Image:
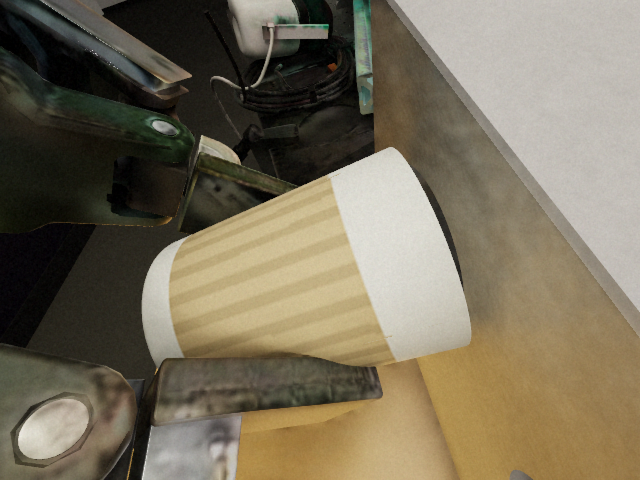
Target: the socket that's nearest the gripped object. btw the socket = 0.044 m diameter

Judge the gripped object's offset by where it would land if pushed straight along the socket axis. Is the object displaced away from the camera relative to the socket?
No
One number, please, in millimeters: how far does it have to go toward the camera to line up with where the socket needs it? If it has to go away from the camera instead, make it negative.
-15.9 mm
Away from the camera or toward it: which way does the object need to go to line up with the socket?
away
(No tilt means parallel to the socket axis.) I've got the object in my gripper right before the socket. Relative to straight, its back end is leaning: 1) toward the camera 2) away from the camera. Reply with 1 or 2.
2
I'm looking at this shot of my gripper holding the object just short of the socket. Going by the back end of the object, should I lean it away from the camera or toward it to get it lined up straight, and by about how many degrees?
Toward the camera, 6°
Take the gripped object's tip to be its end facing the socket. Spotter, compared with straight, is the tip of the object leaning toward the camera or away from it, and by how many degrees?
Toward the camera, 6°
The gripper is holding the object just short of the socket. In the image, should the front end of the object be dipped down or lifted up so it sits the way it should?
down
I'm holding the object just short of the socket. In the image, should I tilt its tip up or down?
Down
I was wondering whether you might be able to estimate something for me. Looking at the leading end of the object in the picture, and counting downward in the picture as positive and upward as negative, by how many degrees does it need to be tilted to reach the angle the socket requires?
+3°
